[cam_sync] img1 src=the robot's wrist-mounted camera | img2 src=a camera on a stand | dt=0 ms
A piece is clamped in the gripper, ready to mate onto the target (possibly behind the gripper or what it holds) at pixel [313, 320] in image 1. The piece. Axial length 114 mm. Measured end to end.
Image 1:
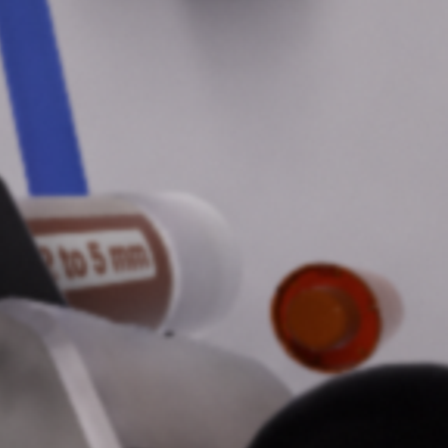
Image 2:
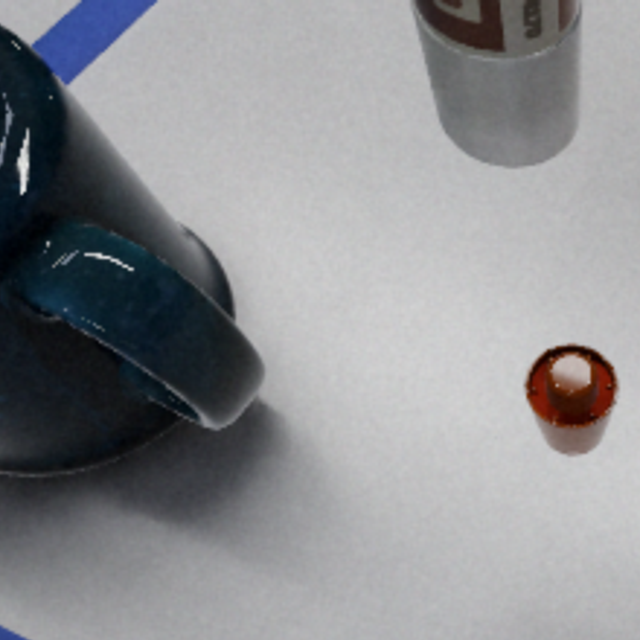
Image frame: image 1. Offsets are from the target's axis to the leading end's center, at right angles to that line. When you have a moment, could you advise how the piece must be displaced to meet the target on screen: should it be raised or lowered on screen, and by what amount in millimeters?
Lowered, 10.5 mm
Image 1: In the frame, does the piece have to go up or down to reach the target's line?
It has to go down in the frame.
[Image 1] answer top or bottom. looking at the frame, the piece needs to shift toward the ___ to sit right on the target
bottom
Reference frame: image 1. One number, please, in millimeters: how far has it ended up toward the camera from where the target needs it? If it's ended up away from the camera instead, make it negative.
+4.7 mm
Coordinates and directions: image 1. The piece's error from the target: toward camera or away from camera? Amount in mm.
Toward camera, 4.7 mm.
